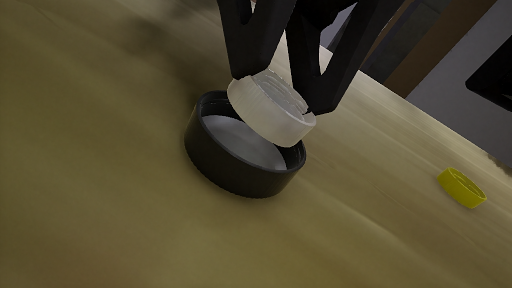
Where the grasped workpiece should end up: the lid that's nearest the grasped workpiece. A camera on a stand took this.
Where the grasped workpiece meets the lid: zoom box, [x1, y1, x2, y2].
[160, 60, 350, 250]
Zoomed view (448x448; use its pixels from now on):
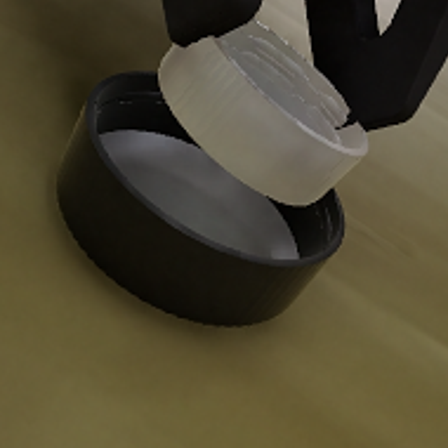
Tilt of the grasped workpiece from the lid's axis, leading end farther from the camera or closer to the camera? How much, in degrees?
Closer, 4°
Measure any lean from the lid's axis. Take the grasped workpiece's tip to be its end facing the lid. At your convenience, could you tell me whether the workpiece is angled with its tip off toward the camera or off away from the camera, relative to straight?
Toward
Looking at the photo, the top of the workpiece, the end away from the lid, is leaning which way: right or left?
right
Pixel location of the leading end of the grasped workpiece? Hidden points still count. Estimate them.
[240, 130]
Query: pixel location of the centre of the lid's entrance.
[224, 157]
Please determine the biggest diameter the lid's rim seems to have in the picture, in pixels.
276 px
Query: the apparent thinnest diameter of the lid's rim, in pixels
134 px
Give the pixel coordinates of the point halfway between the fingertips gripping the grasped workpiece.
[296, 85]
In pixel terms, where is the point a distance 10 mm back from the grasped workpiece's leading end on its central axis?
[285, 80]
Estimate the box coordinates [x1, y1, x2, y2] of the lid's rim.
[94, 74, 339, 259]
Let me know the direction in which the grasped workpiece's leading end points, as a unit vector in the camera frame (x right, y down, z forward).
[-0.61, 0.65, 0.44]
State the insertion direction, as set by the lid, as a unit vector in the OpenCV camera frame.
[-0.47, 0.72, 0.52]
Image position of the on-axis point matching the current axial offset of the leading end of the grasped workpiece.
[240, 131]
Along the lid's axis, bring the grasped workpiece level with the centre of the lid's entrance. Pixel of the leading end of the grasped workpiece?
[224, 156]
